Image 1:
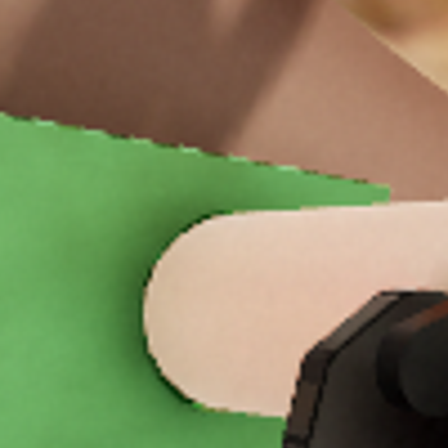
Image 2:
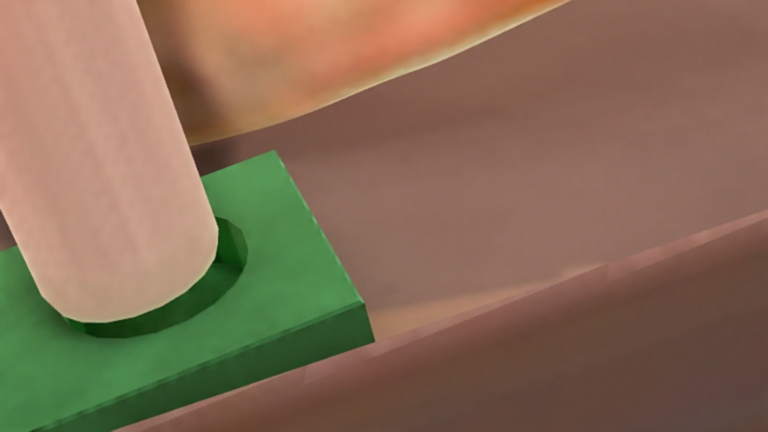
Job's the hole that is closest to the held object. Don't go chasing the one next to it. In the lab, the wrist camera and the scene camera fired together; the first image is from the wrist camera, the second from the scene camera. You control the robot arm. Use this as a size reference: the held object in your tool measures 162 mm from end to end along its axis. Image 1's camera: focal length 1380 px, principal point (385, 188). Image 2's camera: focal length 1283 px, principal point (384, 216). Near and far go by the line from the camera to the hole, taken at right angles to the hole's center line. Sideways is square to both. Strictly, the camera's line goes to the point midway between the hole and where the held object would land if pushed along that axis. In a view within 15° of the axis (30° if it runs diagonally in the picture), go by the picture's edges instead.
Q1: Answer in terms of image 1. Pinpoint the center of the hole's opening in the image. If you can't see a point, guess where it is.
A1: (234, 311)

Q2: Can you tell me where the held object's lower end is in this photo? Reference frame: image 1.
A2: (227, 311)

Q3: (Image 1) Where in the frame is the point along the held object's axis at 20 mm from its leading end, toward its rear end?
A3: (294, 313)

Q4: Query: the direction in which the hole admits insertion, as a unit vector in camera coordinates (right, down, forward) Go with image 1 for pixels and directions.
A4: [-0.63, -0.01, 0.78]

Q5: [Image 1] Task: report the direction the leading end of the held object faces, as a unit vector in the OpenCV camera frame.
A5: [-0.63, 0.05, 0.77]

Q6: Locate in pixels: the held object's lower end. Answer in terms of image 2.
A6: (134, 268)

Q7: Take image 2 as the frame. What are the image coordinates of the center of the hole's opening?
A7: (153, 272)

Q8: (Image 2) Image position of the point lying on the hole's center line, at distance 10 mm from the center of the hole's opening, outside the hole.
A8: (137, 231)

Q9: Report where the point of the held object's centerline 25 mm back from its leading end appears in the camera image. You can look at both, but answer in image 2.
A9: (89, 158)

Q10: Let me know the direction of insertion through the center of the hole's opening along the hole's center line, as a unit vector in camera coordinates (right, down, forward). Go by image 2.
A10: [0.20, 0.79, 0.59]

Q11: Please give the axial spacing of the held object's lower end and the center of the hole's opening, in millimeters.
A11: 3

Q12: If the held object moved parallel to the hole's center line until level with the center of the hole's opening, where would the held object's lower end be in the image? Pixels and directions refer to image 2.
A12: (138, 278)

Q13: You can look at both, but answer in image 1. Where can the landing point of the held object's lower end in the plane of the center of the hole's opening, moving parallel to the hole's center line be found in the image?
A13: (219, 310)

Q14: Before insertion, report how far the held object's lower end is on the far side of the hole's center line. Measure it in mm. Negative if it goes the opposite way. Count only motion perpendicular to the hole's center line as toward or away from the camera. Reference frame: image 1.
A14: -3

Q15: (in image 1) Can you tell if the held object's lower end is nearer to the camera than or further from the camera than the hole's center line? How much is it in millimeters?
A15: 3 mm nearer

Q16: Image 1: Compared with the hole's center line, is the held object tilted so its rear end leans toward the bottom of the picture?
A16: No

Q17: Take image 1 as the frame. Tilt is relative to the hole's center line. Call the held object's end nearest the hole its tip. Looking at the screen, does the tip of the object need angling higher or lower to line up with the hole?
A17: Higher

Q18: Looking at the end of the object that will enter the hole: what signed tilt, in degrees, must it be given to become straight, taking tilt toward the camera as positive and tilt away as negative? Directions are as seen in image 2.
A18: -3°
